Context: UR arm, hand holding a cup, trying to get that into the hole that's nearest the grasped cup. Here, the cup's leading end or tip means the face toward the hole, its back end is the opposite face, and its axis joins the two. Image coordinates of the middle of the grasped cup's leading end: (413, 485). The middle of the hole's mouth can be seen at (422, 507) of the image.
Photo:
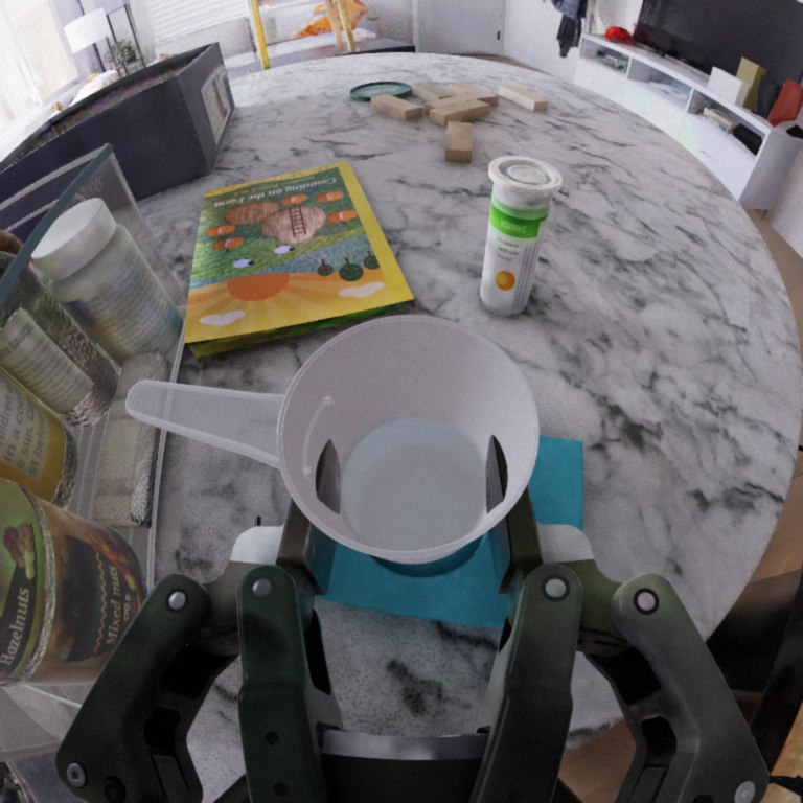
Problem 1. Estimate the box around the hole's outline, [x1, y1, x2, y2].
[352, 444, 491, 577]

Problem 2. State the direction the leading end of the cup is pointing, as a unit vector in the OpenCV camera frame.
[0.06, 0.42, 0.90]

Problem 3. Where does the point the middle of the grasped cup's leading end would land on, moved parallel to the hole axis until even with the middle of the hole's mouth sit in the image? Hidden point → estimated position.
(414, 510)

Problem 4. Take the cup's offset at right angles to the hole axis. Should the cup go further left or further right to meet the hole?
right

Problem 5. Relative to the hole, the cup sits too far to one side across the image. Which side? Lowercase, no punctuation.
left

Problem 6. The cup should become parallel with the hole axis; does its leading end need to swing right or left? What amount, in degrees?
Left, 1 degree

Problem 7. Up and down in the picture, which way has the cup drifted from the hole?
Down

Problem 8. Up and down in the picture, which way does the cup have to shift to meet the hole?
Up

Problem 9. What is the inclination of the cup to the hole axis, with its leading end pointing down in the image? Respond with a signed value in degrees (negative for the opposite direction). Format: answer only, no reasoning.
-5

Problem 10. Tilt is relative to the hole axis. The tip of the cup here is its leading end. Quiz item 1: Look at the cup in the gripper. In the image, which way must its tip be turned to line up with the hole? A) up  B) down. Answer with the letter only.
B
